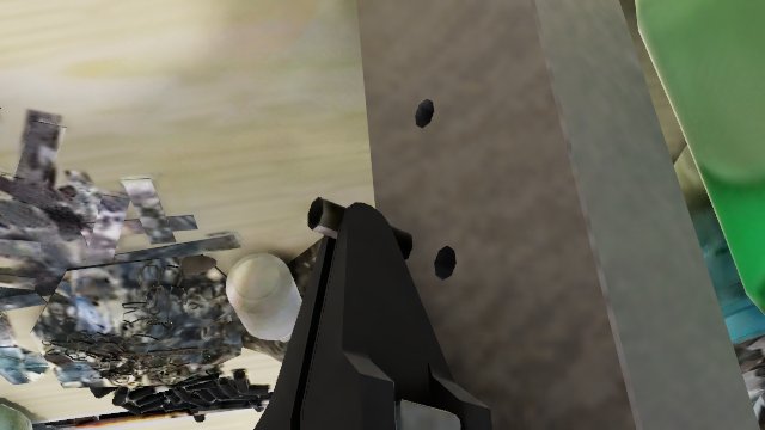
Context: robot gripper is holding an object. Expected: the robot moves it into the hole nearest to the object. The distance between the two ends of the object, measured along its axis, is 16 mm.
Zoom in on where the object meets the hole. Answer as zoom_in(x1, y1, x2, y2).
zoom_in(270, 150, 550, 430)
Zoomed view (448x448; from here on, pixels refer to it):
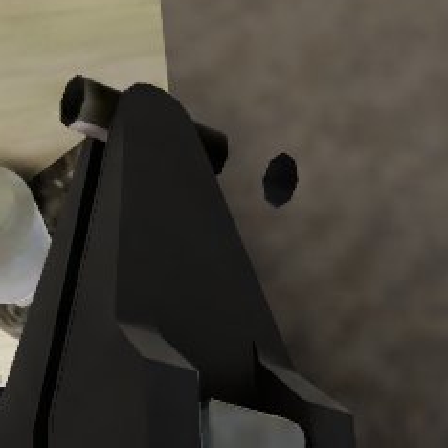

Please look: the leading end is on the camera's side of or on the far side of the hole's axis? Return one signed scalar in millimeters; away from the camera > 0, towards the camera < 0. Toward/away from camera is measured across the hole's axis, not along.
-3

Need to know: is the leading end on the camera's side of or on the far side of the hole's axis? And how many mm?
3 mm to the camera's side

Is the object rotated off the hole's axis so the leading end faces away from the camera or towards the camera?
towards

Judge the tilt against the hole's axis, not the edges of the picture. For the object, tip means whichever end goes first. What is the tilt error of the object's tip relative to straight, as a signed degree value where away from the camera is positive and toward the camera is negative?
-5.1°
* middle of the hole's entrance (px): [280, 180]
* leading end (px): [214, 154]
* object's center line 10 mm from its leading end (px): [130, 122]
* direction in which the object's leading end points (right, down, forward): [0.80, 0.32, 0.51]
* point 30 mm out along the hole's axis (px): [45, 88]
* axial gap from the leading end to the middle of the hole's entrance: 11 mm
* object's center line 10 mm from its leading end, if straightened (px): [135, 123]
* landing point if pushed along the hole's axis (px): [295, 186]
